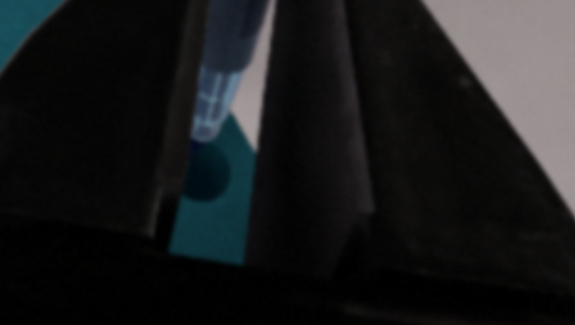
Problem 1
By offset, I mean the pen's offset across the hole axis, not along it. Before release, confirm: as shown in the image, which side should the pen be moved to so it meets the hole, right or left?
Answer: Right
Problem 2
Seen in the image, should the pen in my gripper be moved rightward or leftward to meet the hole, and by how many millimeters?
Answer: Rightward, 2.6 mm
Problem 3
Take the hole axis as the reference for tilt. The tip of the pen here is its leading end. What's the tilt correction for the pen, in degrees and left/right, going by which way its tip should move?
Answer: 4° left
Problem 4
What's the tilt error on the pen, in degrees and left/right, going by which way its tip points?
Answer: 4° right
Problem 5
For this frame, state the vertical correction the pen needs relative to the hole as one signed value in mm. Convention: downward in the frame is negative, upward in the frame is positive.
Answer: -0.9 mm
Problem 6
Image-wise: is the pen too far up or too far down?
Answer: Too far up
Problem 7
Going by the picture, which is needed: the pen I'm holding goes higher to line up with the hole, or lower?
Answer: lower
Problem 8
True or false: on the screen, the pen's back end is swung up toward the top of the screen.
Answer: True
